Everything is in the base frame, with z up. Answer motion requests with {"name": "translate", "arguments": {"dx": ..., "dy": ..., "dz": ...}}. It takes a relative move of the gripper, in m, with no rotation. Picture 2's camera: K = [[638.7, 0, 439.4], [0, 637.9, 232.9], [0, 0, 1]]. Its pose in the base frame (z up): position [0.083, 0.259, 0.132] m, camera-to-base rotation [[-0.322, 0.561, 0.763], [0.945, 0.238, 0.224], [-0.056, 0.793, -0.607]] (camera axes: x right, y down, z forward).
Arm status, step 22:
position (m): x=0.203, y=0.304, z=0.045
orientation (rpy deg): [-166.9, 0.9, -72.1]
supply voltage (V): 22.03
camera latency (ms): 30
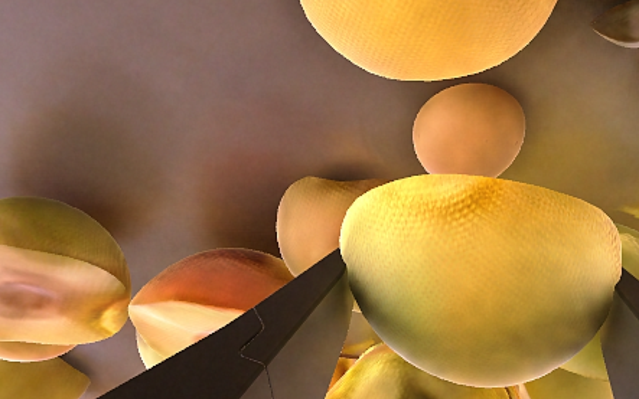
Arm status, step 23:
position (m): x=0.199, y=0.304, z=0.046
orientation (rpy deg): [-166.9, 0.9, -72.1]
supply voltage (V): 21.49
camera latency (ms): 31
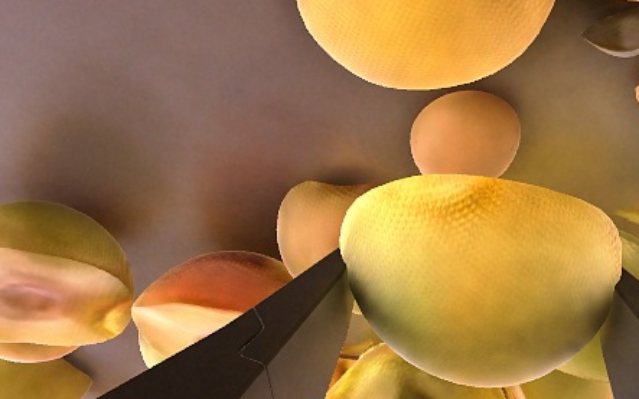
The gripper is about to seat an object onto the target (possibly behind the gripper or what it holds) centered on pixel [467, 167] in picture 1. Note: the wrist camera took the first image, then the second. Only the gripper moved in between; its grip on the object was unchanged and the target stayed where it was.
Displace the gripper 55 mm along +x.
{"name": "translate", "arguments": {"dx": 0.055, "dy": 0.000, "dz": 0.000}}
